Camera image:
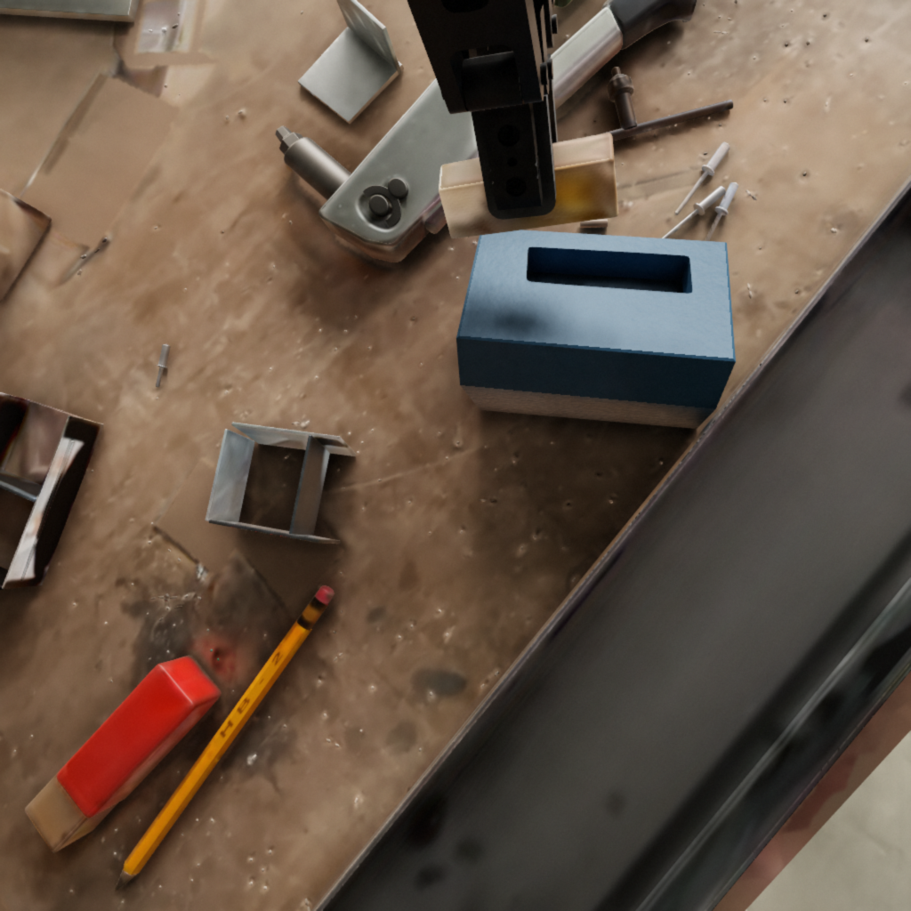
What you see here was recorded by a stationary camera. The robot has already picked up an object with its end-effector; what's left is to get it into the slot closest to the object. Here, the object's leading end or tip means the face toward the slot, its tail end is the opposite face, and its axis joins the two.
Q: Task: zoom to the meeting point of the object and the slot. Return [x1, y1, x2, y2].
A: [330, 10, 800, 480]
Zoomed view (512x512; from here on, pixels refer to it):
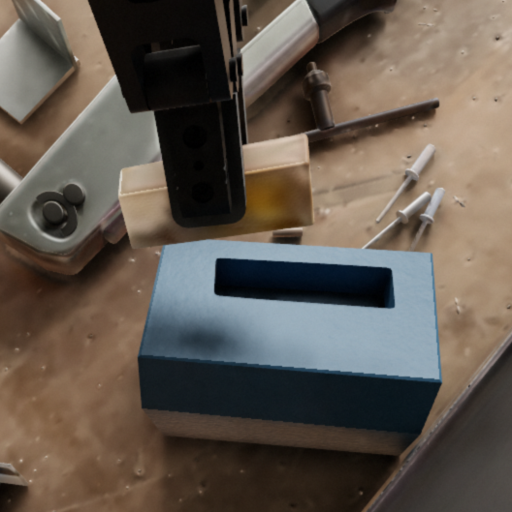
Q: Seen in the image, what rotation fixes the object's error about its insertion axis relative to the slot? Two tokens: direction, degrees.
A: clockwise 2.5
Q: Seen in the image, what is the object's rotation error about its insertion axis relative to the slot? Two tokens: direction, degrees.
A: anticlockwise 2.5
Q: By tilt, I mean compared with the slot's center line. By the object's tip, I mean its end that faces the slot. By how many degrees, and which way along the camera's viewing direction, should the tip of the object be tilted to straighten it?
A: 5.1° away from the camera
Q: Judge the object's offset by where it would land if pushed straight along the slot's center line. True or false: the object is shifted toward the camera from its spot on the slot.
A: True
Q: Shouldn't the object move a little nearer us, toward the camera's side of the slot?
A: No
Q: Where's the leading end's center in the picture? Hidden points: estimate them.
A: (219, 224)
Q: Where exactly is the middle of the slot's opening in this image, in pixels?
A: (302, 281)
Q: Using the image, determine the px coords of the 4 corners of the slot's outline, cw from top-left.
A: (217, 256), (393, 267), (394, 308), (210, 295)
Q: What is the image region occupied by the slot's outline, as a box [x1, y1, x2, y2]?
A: [210, 256, 394, 308]
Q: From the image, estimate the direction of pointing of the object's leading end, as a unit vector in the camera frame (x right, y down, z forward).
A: [0.24, 0.64, 0.73]
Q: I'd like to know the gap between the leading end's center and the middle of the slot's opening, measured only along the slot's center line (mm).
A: 27.8 mm
